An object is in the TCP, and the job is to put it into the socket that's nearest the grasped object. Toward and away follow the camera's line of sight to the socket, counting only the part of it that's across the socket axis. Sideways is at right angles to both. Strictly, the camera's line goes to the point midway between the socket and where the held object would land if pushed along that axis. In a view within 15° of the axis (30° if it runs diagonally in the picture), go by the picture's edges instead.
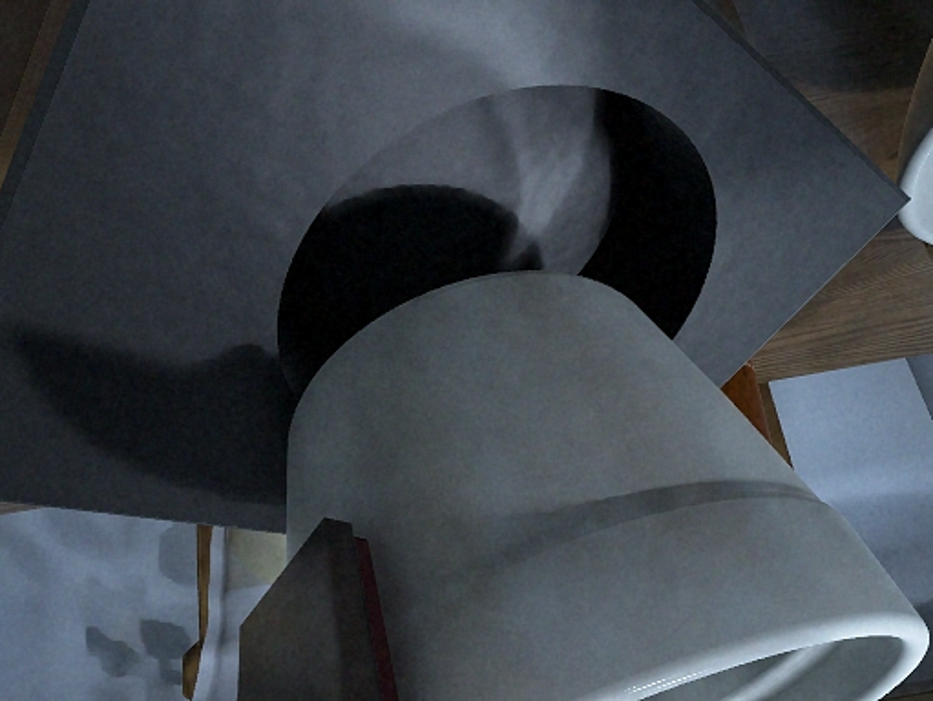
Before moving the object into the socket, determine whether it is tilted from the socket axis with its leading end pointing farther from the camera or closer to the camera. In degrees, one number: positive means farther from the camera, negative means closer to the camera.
-3

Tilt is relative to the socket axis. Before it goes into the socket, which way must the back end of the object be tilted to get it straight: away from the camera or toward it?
The back end must be tilted 3° toward the camera.

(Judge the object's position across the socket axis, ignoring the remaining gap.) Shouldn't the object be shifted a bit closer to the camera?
Yes

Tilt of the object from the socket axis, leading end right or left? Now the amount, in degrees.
3° right

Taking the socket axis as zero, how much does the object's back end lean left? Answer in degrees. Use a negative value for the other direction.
3
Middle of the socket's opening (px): [511, 310]
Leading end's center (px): [476, 409]
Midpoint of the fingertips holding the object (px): [350, 594]
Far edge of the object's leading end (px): [524, 487]
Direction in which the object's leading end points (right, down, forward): [-0.29, -0.70, 0.65]
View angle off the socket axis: 46°
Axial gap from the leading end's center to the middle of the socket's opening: 3 mm
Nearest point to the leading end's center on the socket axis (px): [517, 321]
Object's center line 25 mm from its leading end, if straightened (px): [526, 515]
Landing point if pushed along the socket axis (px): [471, 398]
